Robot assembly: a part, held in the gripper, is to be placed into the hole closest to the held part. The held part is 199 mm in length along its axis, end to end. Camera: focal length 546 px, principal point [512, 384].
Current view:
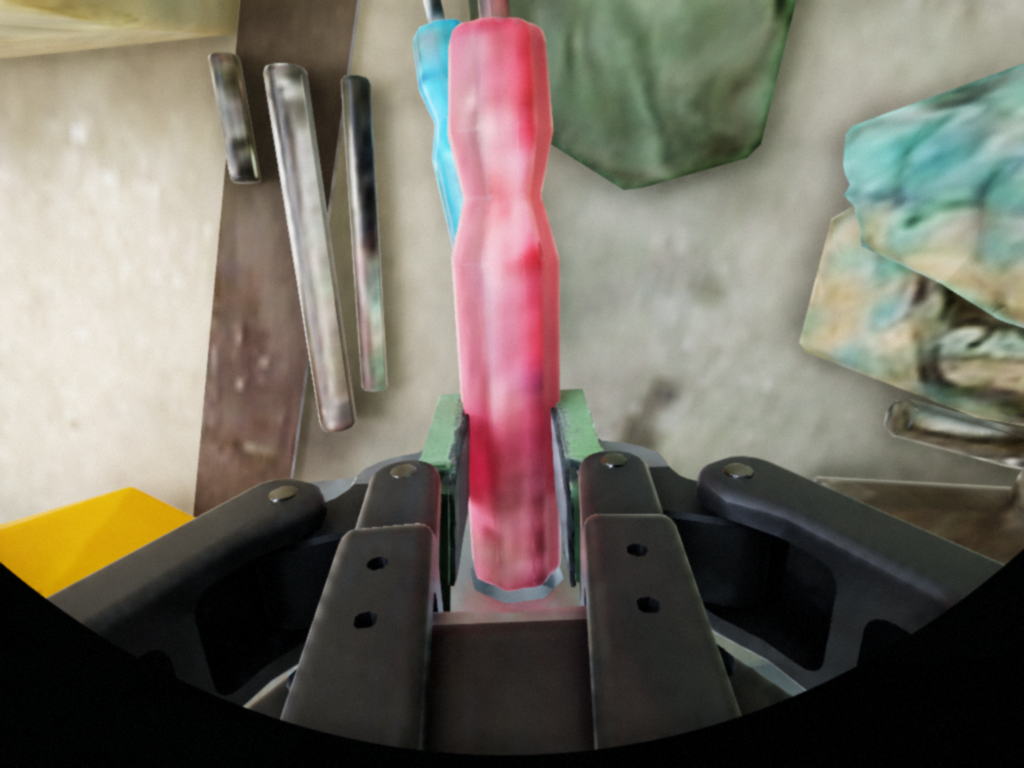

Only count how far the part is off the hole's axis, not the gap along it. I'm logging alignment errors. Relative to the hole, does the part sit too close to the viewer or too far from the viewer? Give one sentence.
It sits too close to the viewer.

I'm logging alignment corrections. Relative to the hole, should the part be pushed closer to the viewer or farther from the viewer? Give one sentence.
It should be pushed farther from the viewer.

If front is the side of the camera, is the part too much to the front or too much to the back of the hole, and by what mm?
Too much to the front, 1.6 mm.

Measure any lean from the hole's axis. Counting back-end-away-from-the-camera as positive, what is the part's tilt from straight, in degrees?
-4 degrees
